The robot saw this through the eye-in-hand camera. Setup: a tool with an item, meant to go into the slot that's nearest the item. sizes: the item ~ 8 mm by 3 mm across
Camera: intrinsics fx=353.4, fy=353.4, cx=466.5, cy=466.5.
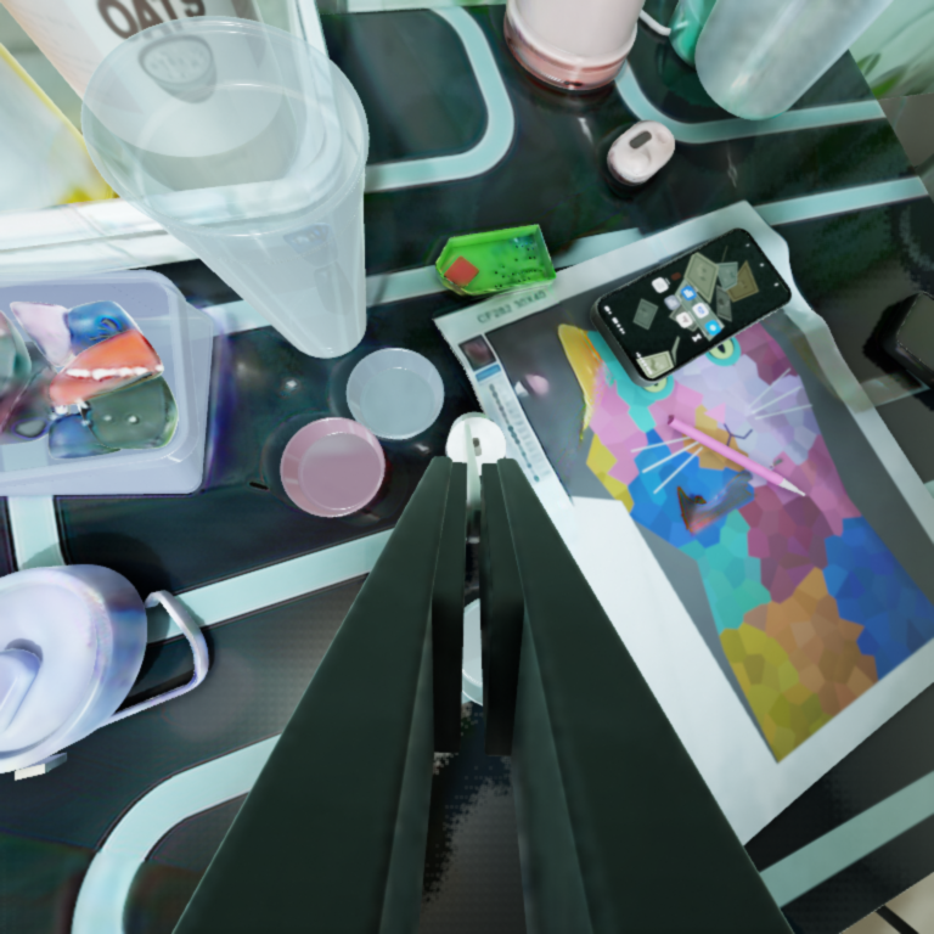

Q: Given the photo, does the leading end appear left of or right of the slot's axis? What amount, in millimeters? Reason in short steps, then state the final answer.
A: Leading end at [466, 432], slot at [476, 447]
Gap along the axis ≈ 0.4 mm
Pushed straight in, it lands at [466, 432]
Its miss has a component of 10.5 px left
Scale that way ≈ 2.04 px/mm
Offset = 10.5 / 2.04 = 5.1 mm
Answer: 5.1 mm left
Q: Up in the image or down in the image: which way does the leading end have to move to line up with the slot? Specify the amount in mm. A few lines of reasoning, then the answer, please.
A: Leading end at [466, 432], slot at [476, 447]
Gap along the axis ≈ 0.4 mm
Pushed straight in, it lands at [466, 432]
Its miss has a component of 15.0 px up in the image
Scale that way ≈ 2.02 px/mm
Offset = 15.0 / 2.02 = 7.4 mm
Answer: 7.4 mm down
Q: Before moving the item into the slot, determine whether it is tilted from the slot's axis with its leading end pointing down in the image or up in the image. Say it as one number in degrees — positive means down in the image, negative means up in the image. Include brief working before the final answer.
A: Leading end at [466, 432]
50 mm back along its center line: [468, 455]
If it were straight, that would be at [467, 449]
The difference has a component of 6.7 px down in the image
At about 2.81 px/mm, that's 6.7 / 2.81 = 2.4 mm
Its back end leans asin(2.4 / 50) = 3° that way, so its leading end points up in the image
Answer: -3
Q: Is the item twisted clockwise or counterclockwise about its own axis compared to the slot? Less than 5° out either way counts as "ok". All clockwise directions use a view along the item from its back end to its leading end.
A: Clockwise
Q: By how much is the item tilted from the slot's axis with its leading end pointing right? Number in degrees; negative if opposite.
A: 0
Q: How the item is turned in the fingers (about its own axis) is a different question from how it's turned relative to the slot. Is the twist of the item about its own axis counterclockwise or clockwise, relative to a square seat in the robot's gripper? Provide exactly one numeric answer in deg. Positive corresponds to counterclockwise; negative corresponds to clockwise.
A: -7
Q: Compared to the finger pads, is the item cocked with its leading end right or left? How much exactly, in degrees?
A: 2° left
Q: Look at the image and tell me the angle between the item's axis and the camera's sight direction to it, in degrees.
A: 10
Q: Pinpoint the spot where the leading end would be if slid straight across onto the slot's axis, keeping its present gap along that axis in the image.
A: [476, 447]
